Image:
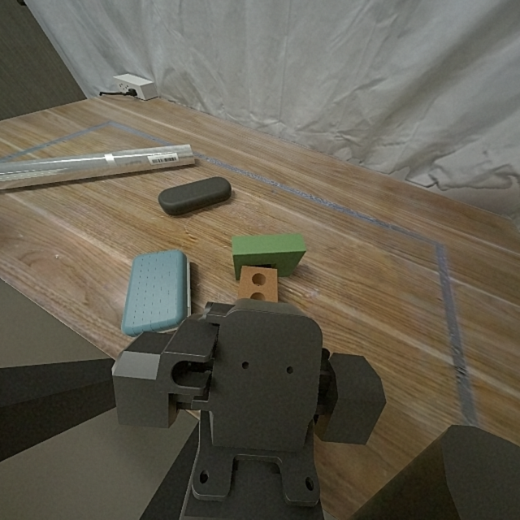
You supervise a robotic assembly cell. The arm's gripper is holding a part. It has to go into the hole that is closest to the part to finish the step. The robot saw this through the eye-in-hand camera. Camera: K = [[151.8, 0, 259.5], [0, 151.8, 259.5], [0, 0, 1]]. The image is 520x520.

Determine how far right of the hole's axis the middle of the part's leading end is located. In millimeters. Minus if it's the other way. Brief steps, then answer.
Leading end at (258, 273), hole at (258, 269)
Gap along the axis ≈ 8.1 mm
Pushed straight in, it lands at (258, 268)
Its miss has a component of 0.2 px right
Scale that way ≈ 0.63 px/mm
Offset = 0.2 / 0.63 = 0.3 mm
So: 0.3
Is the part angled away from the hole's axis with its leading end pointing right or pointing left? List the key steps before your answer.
Leading end at (258, 273)
30 mm back along its center line: (257, 291)
If it were straight, that would be at (261, 291)
The difference has a component of 3.4 px left
At about 0.69 px/mm, that's 3.4 / 0.69 = 4.9 mm
Its back end leans asin(4.9 / 30) = 9° that way, so its leading end points right
So: right
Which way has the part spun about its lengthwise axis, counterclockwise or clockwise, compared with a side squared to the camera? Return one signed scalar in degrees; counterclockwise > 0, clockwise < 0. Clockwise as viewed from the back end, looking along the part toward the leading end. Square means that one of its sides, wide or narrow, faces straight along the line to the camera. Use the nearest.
-4
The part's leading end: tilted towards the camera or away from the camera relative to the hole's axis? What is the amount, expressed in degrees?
7 deg away
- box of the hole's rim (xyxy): [240, 263, 276, 275]
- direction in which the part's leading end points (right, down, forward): [0.05, -0.81, 0.58]
